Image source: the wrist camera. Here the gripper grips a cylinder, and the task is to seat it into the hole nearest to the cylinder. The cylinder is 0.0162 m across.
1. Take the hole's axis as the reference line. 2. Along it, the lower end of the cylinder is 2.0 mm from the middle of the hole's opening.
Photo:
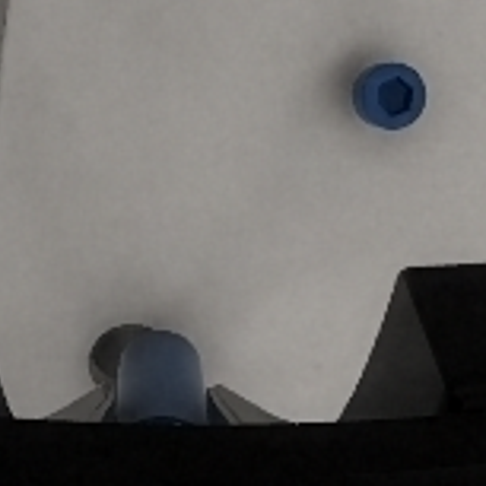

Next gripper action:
Tilt the cylinder's back end 4° right, pivoting on its leading end. Move the cylinder 5.6 mm left and 1.2 mm towards the camera. Then guide it straight in.
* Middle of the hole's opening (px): (130, 363)
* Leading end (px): (160, 367)
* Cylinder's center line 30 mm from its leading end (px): (161, 419)
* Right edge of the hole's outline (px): (172, 356)
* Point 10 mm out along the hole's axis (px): (133, 378)
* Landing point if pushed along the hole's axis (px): (159, 364)
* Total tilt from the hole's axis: 4°
